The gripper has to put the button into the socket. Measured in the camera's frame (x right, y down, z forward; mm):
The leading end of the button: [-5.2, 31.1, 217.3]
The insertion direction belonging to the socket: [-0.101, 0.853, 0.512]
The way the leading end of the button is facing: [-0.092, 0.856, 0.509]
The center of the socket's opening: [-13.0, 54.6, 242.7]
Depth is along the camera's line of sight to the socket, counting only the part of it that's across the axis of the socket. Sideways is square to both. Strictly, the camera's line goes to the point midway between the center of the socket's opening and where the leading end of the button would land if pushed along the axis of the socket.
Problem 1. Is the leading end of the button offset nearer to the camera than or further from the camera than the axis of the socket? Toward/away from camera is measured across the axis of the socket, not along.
nearer

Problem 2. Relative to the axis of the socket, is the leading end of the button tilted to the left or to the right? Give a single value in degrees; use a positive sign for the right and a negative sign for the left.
1

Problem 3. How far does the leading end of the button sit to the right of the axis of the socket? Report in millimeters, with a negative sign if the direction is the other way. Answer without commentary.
4.7
